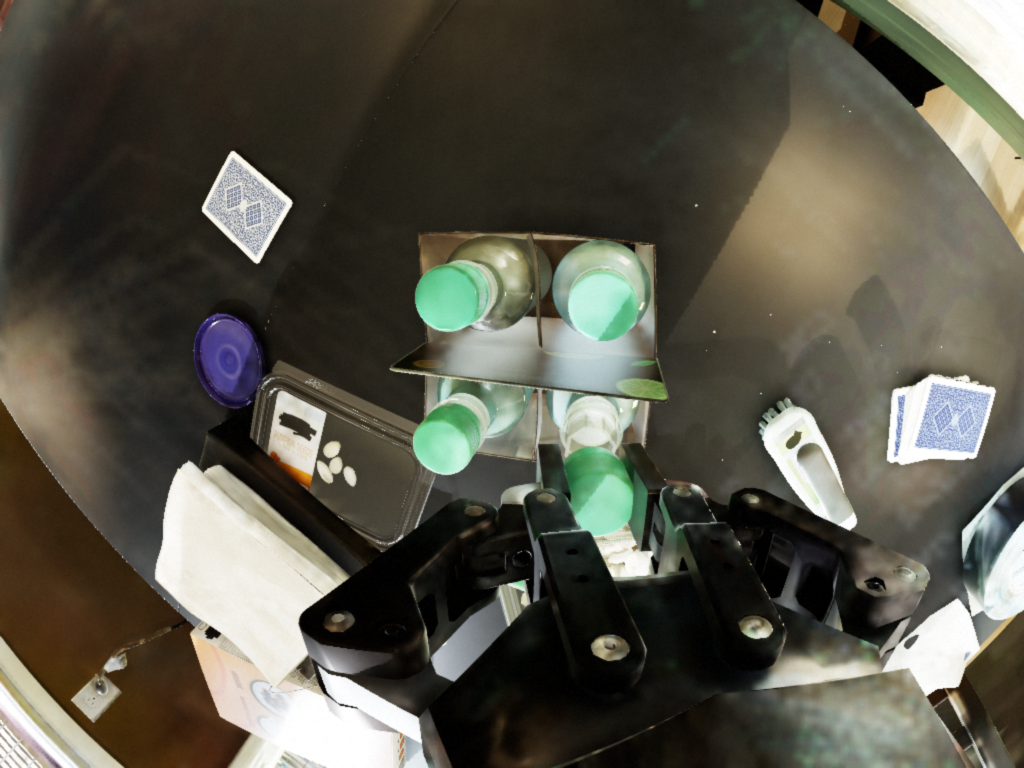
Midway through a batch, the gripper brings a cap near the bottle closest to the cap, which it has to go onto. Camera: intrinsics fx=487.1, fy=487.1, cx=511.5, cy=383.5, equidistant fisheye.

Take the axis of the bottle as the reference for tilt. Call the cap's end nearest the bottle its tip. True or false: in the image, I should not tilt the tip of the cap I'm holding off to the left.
True
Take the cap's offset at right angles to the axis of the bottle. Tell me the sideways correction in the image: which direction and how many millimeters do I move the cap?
Left, 0.7 mm
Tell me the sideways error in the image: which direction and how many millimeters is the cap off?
Right, 0.7 mm
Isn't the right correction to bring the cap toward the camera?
Yes
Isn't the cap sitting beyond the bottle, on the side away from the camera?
Yes
